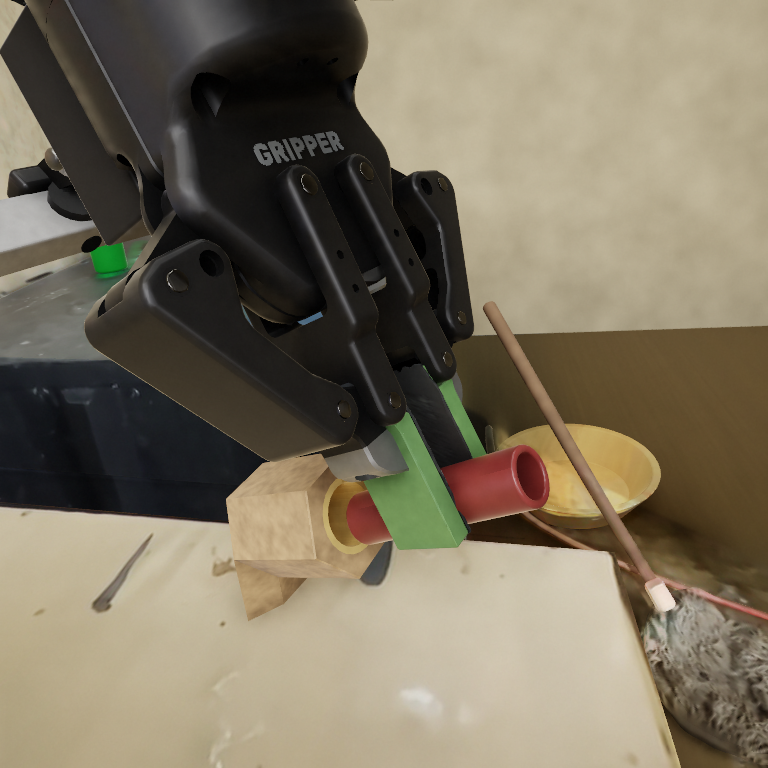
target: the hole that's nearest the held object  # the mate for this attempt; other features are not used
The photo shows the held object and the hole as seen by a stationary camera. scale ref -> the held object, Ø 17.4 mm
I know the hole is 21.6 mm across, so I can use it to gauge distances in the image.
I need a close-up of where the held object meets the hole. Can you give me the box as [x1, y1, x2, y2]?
[260, 410, 560, 710]
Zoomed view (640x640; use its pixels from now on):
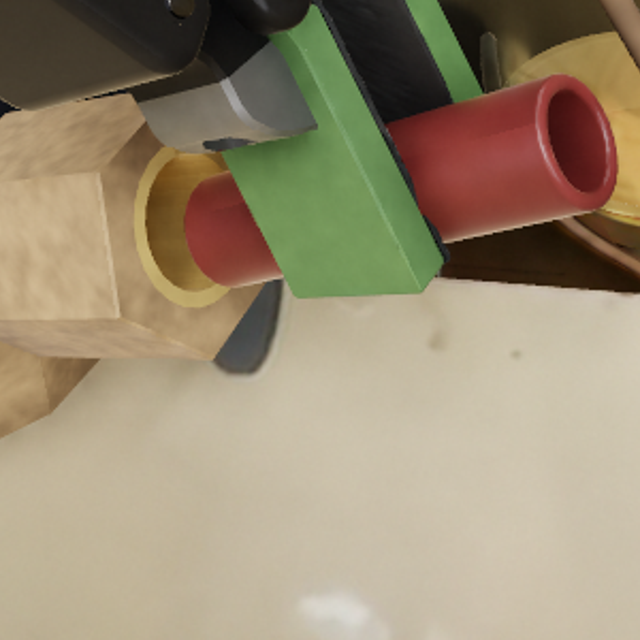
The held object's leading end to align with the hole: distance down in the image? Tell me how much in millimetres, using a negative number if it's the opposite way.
-1.8
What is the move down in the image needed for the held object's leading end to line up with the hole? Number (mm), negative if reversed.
-1.8
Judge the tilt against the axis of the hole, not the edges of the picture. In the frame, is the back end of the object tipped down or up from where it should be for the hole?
up
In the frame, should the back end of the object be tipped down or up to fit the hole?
down
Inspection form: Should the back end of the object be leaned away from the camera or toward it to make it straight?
The back end should be leaned 3.7° away from the camera.
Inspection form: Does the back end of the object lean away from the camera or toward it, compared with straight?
The back end leans 3.7° toward the camera.
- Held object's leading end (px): [223, 231]
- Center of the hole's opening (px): [194, 221]
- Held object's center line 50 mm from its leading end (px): [478, 166]
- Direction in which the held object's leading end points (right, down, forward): [-0.69, 0.31, 0.65]
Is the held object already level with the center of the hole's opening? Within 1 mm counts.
No
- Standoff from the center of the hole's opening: 5.7 mm
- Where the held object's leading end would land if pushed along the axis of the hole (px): [197, 232]
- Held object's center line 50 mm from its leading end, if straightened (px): [499, 213]
